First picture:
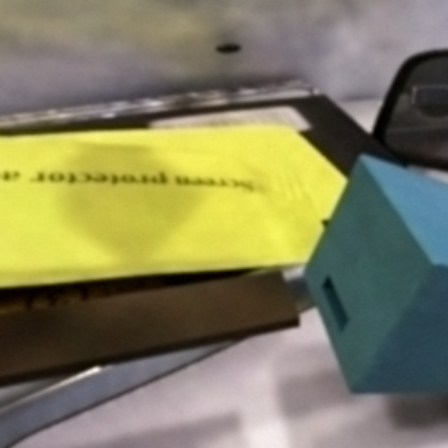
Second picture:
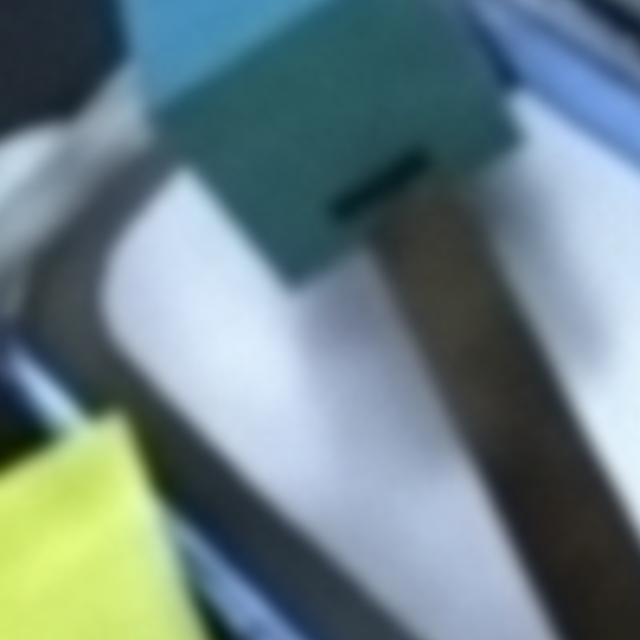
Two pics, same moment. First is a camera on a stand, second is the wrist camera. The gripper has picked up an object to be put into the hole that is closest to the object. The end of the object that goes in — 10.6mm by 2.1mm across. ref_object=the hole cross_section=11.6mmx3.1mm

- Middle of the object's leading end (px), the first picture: (292, 297)
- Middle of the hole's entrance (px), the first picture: (334, 302)
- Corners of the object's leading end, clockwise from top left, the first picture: (285, 269), (300, 317), (300, 327), (285, 279)
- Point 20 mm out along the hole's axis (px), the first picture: (212, 289)
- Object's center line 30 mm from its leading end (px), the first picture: (60, 340)
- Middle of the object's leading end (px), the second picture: (407, 200)
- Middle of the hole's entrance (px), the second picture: (379, 186)
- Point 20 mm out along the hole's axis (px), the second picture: (418, 292)
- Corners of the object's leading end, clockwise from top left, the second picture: (357, 223), (450, 168), (457, 177), (366, 232)
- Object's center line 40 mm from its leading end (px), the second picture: (581, 541)
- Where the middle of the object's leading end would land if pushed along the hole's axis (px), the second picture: (389, 153)
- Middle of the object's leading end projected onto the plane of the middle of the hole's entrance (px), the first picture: (346, 303)
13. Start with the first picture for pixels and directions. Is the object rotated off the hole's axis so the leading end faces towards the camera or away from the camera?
Towards
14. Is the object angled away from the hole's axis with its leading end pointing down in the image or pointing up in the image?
Up
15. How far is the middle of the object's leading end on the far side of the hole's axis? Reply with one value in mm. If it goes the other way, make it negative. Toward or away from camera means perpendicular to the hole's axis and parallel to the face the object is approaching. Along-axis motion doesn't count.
-3.8
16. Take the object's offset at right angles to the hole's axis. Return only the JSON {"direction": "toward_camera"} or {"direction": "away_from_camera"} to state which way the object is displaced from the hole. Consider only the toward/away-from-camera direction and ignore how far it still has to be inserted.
{"direction": "toward_camera"}
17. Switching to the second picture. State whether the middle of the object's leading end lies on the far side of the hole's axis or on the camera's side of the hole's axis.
Camera's side
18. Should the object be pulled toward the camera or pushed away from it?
pushed
